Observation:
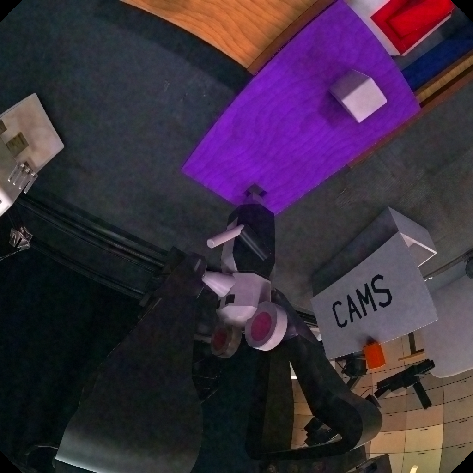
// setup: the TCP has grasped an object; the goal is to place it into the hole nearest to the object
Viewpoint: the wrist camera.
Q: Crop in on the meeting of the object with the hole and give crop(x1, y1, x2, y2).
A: crop(200, 160, 300, 260)
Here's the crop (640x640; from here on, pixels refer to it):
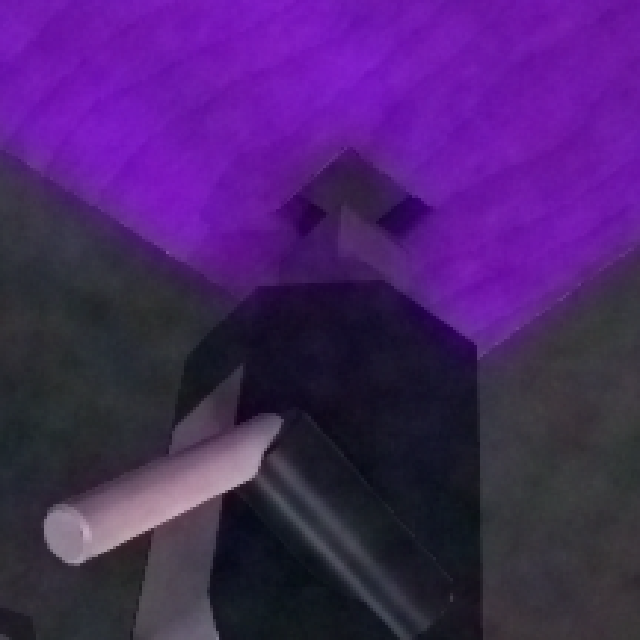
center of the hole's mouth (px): [352, 212]
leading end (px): [348, 238]
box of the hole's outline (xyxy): [273, 149, 432, 271]
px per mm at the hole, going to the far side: 7.4
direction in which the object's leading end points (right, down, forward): [0.11, -0.72, 0.68]
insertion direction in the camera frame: [0.11, -0.77, 0.63]
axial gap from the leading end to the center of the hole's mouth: 1.7 mm
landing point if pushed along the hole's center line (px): [349, 228]
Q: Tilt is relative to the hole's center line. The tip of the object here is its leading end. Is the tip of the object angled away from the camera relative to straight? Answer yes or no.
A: yes
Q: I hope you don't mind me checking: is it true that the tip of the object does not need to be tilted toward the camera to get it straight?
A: No
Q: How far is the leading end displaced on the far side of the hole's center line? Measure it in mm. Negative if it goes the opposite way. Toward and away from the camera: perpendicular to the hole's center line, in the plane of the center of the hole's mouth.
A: 2.1
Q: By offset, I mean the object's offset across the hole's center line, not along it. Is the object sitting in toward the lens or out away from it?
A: out
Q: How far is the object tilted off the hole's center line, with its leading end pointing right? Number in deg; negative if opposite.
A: 0
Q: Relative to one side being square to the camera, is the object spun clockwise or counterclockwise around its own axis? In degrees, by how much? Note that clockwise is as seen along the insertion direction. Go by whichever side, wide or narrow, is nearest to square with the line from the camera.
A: 36° clockwise
